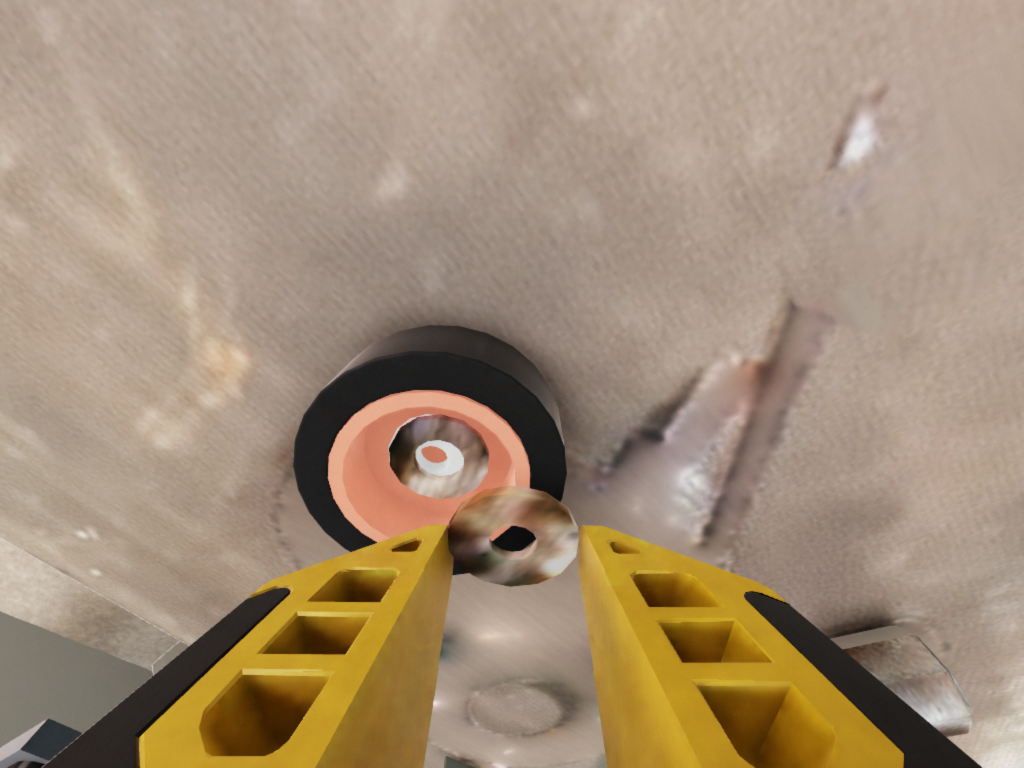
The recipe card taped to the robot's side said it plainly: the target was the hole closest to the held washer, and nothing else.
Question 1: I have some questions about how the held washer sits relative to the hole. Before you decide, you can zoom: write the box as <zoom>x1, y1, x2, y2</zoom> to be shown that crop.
<zoom>160, 138, 790, 768</zoom>
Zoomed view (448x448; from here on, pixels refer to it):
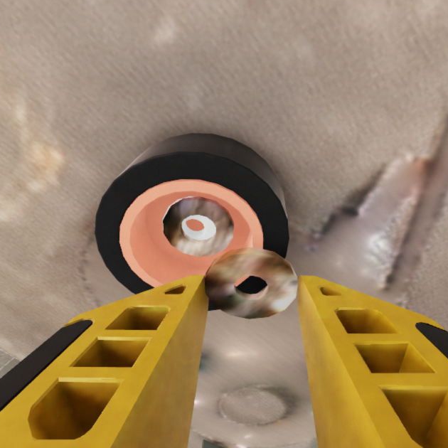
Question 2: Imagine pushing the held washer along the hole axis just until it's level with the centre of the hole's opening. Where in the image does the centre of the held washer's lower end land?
x=251, y=259
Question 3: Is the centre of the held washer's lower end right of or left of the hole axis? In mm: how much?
22.0 mm right
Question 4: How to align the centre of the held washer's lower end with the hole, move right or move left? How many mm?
22.0 mm left
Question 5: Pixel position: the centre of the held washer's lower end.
x=251, y=282
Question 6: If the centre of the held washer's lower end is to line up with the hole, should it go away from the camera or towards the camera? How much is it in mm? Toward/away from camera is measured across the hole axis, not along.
2.0 mm towards
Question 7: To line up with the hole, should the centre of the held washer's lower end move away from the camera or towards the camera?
towards
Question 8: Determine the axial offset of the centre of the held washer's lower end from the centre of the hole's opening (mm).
10.6
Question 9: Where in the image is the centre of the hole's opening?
x=191, y=246
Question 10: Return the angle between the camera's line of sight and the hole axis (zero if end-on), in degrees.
42
